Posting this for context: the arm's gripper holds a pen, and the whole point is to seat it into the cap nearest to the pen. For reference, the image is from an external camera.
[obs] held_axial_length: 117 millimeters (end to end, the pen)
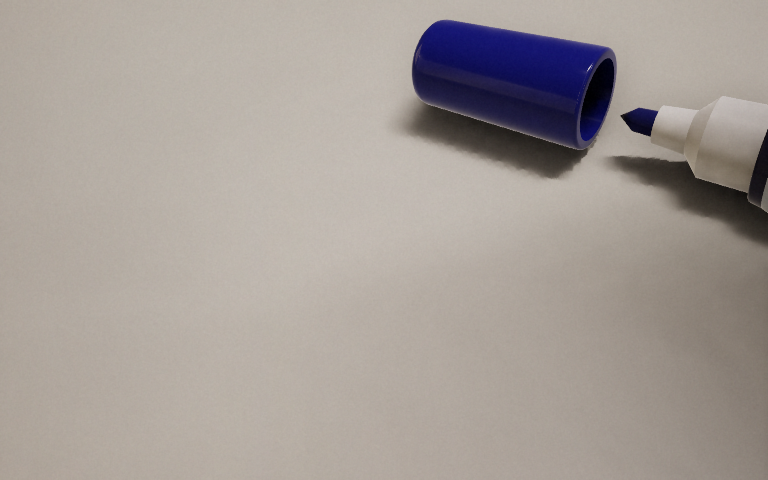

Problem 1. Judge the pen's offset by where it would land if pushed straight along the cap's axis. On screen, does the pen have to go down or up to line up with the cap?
Up
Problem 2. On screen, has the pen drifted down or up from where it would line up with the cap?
Down
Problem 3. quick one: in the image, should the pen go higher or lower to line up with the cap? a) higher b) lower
a
